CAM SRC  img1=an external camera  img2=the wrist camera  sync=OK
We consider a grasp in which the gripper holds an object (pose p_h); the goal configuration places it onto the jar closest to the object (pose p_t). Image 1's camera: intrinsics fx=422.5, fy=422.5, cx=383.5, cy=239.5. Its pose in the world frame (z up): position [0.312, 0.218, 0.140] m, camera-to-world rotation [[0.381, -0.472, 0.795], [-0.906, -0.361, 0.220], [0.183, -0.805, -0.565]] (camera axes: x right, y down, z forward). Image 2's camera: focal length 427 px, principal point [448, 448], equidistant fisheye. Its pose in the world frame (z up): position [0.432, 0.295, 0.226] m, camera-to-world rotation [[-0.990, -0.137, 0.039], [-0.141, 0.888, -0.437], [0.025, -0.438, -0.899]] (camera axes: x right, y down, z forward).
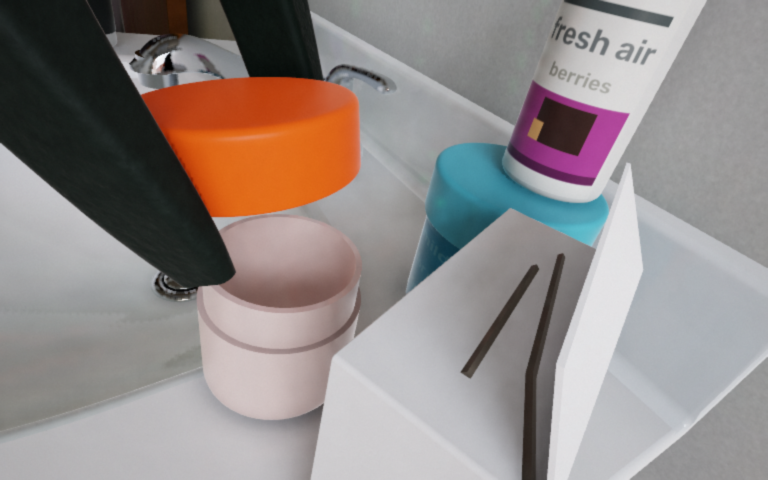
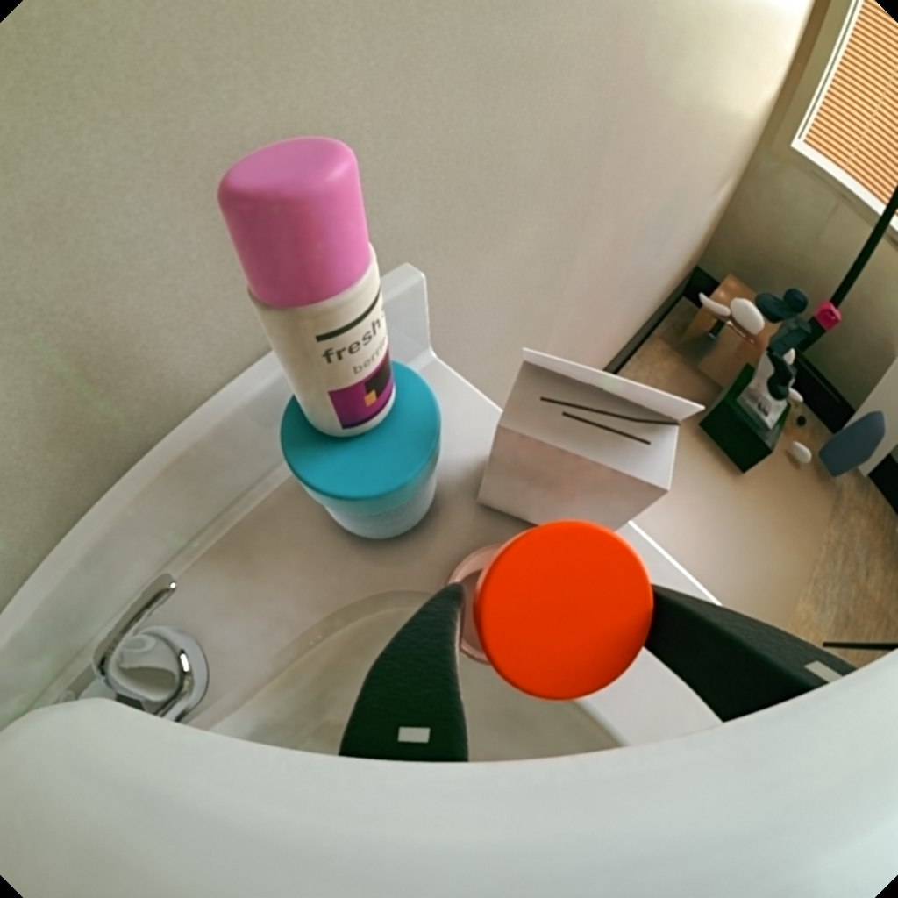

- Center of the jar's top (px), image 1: [285, 256]
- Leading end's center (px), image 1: [254, 167]
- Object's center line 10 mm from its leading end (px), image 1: [247, 129]
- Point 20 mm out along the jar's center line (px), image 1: [288, 203]
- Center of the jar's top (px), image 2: [507, 602]
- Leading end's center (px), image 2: [556, 607]
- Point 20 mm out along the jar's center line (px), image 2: [515, 597]
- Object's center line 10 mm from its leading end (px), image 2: [564, 610]
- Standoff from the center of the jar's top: 34.8 mm
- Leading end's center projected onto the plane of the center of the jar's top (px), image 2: [533, 614]
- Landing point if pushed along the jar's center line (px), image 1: [253, 270]
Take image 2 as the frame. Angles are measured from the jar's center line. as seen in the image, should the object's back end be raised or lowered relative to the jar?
it should be raised.
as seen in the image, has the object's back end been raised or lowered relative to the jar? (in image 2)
it's been lowered.
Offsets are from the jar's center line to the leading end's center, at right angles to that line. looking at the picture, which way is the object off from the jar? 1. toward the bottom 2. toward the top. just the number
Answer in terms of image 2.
1
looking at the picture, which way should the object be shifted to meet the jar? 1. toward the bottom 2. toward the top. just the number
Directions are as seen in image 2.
2
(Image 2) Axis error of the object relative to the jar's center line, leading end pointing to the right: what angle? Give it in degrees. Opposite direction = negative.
1
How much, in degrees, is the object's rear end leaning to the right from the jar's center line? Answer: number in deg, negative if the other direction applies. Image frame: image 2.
-1
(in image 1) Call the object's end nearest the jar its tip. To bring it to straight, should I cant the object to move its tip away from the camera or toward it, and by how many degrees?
Tip away from the camera, 6°
